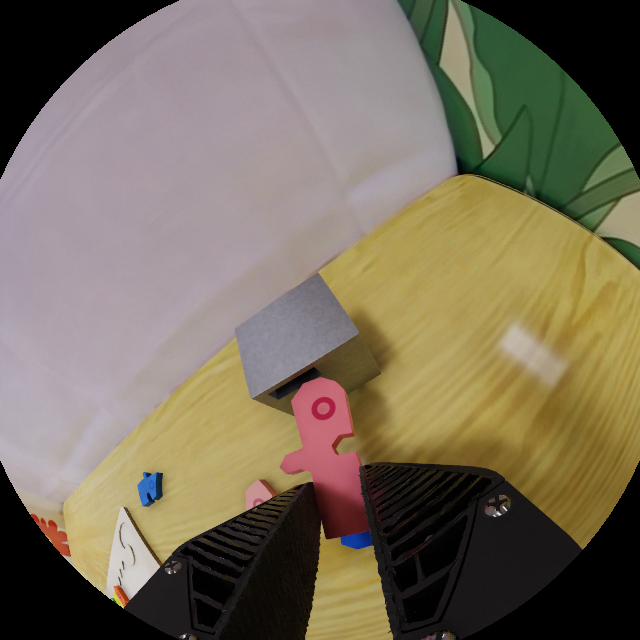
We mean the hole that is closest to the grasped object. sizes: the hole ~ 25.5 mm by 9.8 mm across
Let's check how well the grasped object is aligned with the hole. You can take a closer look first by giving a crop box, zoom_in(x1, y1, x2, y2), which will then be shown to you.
zoom_in(200, 300, 500, 600)
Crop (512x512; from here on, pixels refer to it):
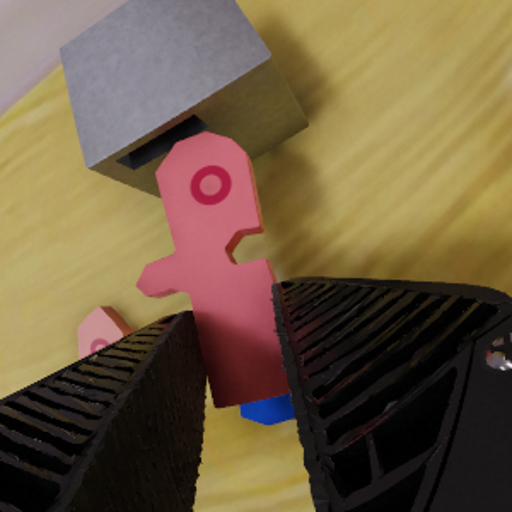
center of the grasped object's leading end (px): [196, 141]
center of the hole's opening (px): [162, 144]
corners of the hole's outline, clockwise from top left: [114, 161], [194, 114], [209, 126], [134, 170]
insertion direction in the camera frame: [-0.37, -0.67, 0.64]
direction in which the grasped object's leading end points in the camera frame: [-0.22, -0.71, 0.67]
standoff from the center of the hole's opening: 4.4 mm
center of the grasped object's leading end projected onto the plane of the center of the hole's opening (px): [190, 128]
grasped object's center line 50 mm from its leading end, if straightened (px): [282, 320]

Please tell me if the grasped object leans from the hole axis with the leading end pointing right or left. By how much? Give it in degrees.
right, 10 degrees

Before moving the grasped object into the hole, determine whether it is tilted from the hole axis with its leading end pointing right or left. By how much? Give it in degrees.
right, 10 degrees

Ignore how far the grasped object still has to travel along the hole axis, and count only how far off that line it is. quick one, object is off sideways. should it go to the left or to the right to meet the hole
to the left

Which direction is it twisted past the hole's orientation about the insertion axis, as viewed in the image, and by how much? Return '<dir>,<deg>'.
clockwise,8

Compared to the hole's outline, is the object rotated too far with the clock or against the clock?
with
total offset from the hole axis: 9.0 mm
